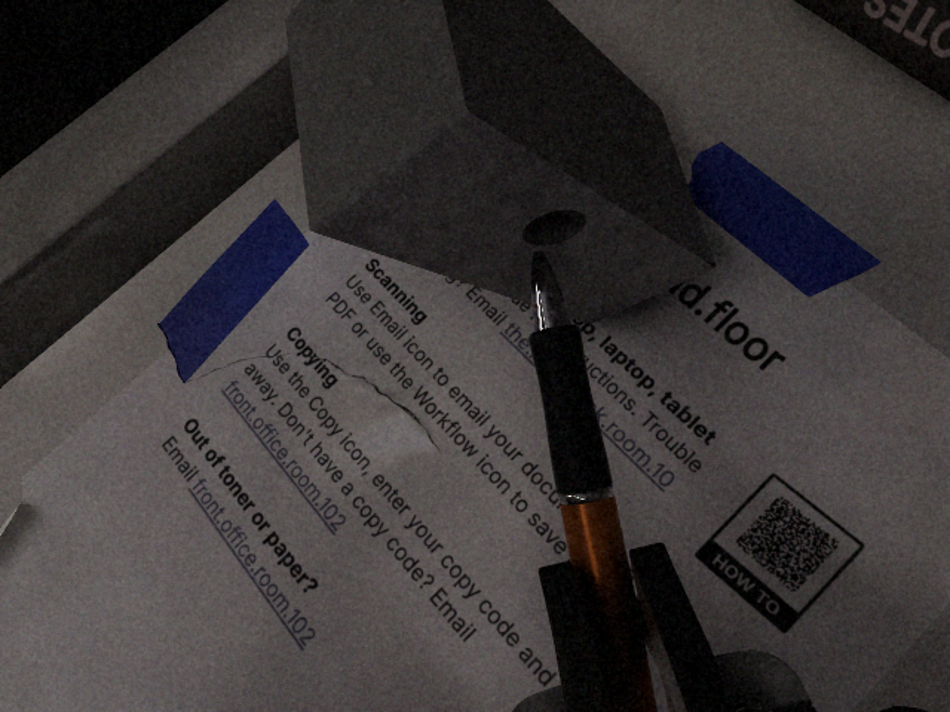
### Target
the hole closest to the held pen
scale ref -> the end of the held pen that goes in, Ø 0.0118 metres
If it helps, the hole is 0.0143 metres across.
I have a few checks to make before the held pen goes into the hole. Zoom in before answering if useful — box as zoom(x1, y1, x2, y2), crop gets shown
zoom(400, 170, 680, 450)
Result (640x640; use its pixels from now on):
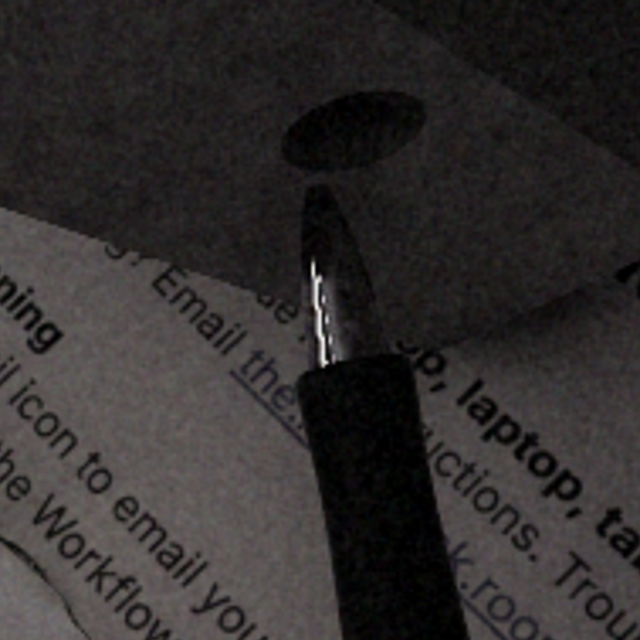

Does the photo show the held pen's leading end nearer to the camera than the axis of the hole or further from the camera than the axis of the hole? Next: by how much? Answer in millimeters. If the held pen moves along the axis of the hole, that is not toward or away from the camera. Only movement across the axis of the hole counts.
Further, 4.6 mm

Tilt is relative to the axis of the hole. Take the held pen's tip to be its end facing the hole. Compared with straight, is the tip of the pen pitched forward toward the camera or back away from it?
The tip is pitched forward toward the camera.

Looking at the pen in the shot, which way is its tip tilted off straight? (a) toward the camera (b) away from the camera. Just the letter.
a

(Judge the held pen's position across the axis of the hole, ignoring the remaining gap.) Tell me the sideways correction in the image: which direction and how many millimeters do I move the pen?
Right, 4.7 mm

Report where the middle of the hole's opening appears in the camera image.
[353, 133]

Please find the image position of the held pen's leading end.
[316, 188]

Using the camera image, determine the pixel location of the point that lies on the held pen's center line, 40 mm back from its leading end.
[395, 590]

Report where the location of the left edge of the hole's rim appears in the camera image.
[281, 153]

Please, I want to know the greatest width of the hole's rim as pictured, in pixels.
151 px

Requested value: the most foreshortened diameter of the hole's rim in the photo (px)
72 px

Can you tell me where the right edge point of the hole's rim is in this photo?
[426, 112]

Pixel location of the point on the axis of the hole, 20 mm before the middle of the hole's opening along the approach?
[402, 321]

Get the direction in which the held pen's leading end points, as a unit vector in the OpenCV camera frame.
[-0.18, -0.98, 0.11]

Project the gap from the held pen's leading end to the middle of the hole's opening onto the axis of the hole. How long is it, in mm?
2.3 mm

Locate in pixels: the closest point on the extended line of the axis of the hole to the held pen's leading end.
[358, 153]

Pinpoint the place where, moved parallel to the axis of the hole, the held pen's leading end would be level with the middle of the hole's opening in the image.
[311, 168]

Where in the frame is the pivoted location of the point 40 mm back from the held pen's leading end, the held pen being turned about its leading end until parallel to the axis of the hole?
[413, 578]
